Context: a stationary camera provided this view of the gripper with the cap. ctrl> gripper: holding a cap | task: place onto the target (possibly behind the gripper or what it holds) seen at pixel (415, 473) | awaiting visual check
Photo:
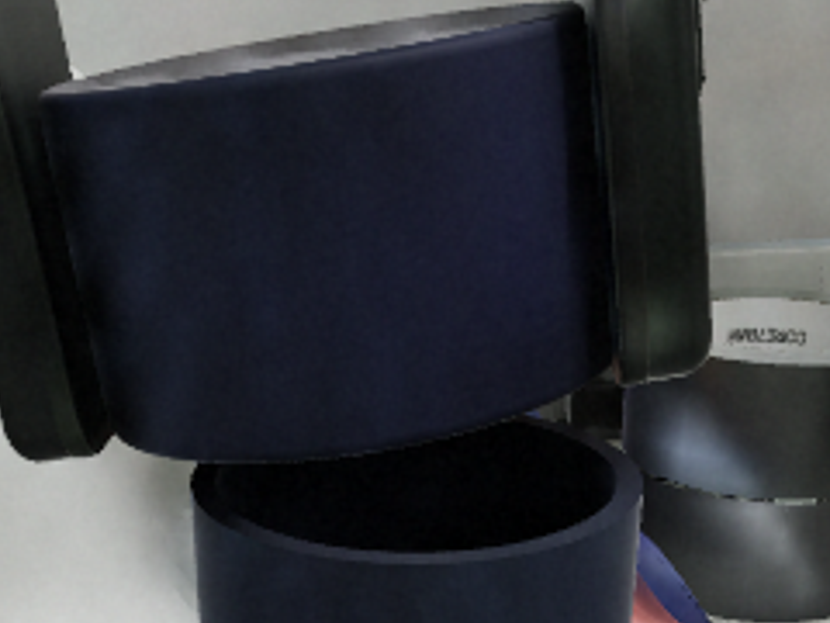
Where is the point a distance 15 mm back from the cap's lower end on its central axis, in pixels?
(335, 197)
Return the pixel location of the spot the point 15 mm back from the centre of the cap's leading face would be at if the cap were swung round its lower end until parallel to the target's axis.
(362, 196)
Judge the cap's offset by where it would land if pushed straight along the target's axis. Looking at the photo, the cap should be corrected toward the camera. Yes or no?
Yes
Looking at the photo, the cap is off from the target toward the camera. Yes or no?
No
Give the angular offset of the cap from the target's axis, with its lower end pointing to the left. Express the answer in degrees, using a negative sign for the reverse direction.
-8
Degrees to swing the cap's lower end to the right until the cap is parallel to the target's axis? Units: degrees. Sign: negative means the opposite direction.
-8
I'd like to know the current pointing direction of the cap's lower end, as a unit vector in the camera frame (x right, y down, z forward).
[0.15, 0.89, 0.44]
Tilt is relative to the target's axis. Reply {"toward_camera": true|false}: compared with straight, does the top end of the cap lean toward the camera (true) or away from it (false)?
{"toward_camera": false}
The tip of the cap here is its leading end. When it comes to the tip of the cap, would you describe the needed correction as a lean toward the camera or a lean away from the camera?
Away
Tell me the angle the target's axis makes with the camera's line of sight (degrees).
70°
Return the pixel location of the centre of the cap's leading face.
(364, 384)
